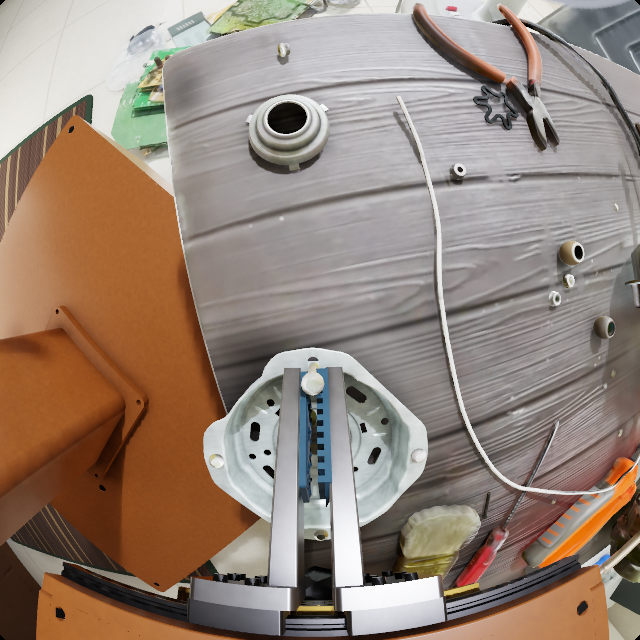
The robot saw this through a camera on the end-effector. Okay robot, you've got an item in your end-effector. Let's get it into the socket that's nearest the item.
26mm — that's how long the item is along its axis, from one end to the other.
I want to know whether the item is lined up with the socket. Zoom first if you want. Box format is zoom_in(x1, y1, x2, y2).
zoom_in(260, 330, 360, 430)
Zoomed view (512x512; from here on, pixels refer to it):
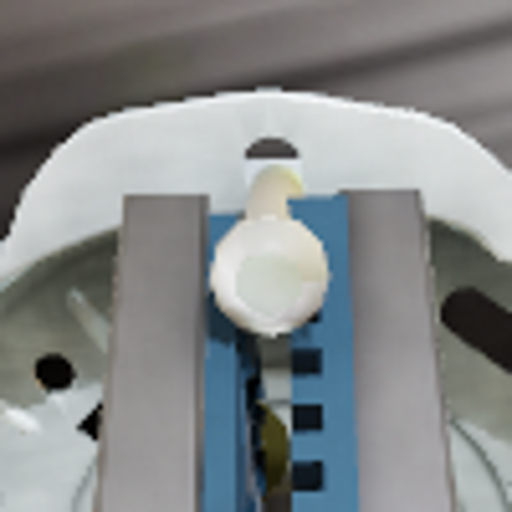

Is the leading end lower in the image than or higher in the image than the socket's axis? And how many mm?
1.6 mm lower

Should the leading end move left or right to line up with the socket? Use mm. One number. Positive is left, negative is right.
0.4

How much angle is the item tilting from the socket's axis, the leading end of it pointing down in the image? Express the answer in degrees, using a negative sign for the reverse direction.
1.5

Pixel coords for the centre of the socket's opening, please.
(271, 166)

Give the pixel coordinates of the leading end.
(277, 187)

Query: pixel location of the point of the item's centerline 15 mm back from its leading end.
(272, 237)

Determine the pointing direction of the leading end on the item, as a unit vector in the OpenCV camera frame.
[0.00, -0.08, 1.00]

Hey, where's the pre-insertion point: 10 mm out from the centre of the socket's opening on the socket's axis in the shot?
(271, 199)

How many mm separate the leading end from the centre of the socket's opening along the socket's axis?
Hard to tell when looking along the axis: roughly 0 to 4 mm. A look from the side would settle it.

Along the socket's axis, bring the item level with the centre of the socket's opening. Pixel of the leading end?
(277, 186)
